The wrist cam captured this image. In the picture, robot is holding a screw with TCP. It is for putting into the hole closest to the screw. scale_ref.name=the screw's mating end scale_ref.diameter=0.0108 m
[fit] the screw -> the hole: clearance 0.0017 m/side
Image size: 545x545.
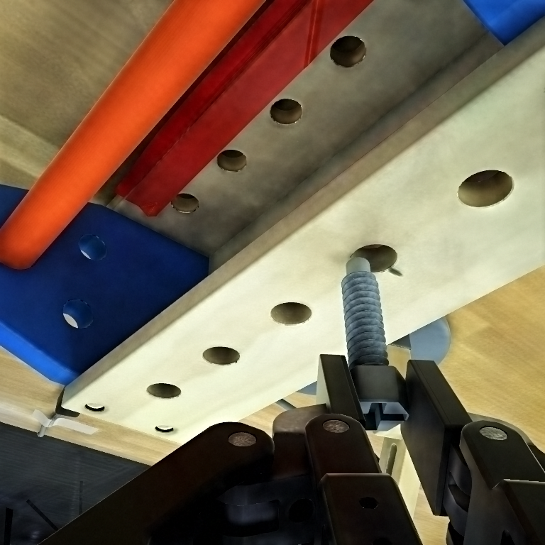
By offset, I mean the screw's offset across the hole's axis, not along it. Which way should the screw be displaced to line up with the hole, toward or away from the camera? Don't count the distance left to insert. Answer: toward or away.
away
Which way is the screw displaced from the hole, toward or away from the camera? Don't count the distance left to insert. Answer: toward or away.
toward
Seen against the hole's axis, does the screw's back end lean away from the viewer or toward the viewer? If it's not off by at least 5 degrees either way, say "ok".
ok
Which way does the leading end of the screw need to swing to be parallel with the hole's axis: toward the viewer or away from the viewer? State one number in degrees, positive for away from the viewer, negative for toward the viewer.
-2
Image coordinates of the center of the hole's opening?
[373, 259]
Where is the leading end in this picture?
[357, 263]
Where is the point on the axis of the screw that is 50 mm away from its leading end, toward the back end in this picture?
[373, 412]
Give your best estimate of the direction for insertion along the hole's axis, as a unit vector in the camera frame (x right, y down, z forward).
[0.00, -0.80, 0.60]
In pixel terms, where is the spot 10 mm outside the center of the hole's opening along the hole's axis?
[376, 285]
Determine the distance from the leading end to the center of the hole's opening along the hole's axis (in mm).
2.5 mm
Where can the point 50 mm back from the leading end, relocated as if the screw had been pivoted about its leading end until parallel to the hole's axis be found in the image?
[372, 415]
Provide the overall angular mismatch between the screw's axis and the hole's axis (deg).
2 degrees
